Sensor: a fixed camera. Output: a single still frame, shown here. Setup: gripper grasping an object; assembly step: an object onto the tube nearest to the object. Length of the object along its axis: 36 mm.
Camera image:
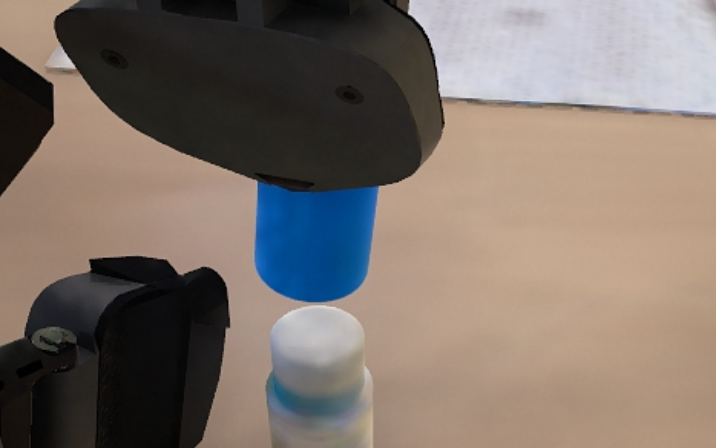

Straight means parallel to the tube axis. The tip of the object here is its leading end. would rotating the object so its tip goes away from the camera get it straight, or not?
no
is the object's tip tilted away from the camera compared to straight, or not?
yes
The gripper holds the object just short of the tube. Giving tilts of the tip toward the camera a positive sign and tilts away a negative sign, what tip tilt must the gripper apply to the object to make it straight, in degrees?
+3°
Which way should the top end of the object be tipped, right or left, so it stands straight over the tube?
It should be tipped left.
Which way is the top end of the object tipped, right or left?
It's tipped right.
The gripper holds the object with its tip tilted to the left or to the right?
The tip is tilted to the left.
